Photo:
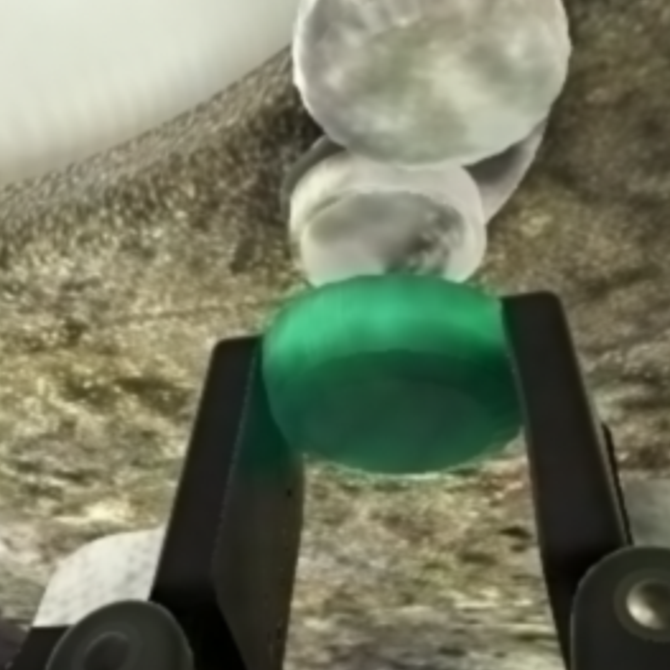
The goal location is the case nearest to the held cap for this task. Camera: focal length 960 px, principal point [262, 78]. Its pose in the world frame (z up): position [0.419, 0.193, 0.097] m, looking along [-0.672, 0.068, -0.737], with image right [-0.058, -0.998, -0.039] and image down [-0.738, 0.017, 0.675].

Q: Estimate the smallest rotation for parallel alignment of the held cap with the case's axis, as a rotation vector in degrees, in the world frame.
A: [1, 0, 0]

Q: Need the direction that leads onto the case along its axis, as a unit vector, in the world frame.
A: [0.00, 0.00, -1.00]

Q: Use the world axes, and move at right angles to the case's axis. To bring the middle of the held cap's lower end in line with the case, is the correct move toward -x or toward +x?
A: -x

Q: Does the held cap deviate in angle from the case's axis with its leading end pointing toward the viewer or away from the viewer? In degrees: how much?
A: 0 degrees

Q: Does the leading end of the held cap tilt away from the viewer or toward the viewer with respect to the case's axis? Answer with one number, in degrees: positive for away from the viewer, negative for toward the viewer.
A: 0

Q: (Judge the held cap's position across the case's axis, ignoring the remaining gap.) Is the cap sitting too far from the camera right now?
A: No

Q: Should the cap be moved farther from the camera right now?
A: Yes
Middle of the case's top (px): [387, 249]
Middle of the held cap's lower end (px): [393, 350]
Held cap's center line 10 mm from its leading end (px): [397, 427]
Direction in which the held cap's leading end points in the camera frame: [0.06, -0.67, 0.74]
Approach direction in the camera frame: [0.04, -0.67, 0.74]
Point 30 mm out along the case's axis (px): [402, 460]

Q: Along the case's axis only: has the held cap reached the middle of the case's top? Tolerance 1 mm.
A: No
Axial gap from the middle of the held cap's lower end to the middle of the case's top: 18.0 mm
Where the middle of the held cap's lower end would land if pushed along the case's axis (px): [385, 232]
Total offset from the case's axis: 3.7 mm
